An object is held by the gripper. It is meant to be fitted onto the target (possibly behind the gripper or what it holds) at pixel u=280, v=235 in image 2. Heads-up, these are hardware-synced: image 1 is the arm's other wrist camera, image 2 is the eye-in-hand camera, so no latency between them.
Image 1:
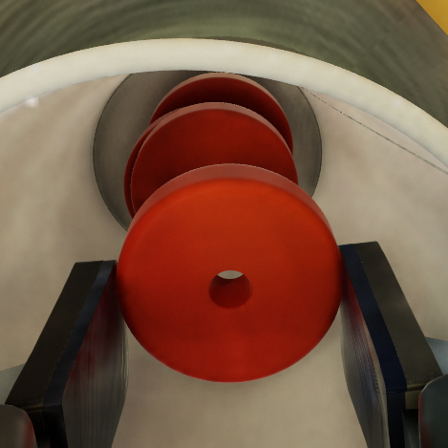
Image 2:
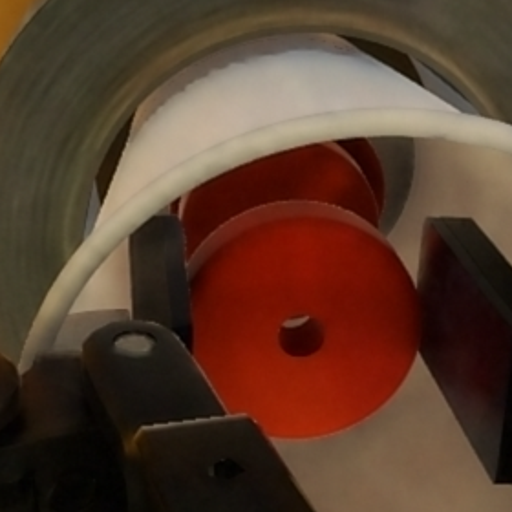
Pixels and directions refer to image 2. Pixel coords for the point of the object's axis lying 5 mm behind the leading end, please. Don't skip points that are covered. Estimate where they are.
(295, 321)
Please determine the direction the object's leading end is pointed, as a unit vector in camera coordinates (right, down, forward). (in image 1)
[-0.03, -0.28, 0.96]
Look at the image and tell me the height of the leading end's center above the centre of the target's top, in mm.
29.9
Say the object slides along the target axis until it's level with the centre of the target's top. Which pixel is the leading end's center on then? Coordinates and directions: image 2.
(266, 229)
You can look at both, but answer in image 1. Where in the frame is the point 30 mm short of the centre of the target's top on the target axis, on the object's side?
(214, 255)
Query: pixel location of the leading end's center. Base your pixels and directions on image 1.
(229, 260)
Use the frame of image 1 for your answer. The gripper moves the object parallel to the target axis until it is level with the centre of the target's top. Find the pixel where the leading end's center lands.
(227, 197)
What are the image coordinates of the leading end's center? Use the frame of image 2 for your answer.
(290, 306)
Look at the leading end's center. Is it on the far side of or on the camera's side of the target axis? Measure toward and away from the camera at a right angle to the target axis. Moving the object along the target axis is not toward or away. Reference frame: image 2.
Camera's side
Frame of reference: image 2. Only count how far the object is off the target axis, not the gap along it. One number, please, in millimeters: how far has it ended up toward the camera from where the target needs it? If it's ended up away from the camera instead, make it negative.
+2.1 mm
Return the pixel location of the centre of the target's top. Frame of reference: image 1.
(215, 193)
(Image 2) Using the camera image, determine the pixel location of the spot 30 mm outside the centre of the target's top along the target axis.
(307, 313)
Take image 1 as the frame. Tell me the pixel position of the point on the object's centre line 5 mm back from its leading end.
(230, 274)
